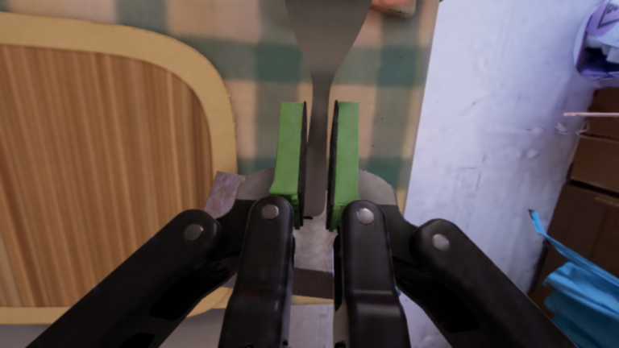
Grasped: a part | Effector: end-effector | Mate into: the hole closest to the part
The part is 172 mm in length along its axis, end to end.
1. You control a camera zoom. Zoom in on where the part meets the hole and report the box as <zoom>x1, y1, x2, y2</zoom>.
<zoom>240, 140, 340, 240</zoom>
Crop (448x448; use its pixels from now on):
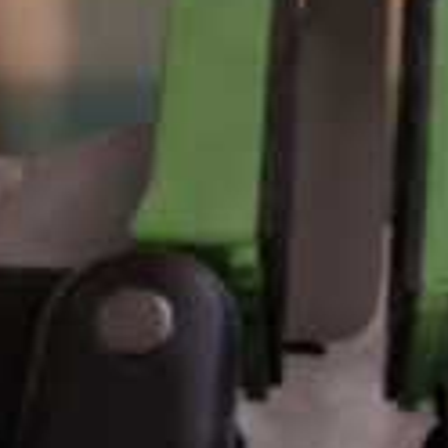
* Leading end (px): (318, 341)
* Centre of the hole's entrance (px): (273, 344)
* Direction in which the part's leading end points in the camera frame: [-0.03, 0.55, 0.84]
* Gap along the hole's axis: 0.0032 m
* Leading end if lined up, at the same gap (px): (278, 332)
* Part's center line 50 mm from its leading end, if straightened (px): (423, 107)
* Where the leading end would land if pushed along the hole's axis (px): (313, 353)

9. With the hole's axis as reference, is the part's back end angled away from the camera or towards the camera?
Towards

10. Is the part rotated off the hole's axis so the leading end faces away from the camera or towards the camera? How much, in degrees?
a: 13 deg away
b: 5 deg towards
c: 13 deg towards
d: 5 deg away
a

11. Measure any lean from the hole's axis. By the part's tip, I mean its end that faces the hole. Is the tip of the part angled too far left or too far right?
Too far right
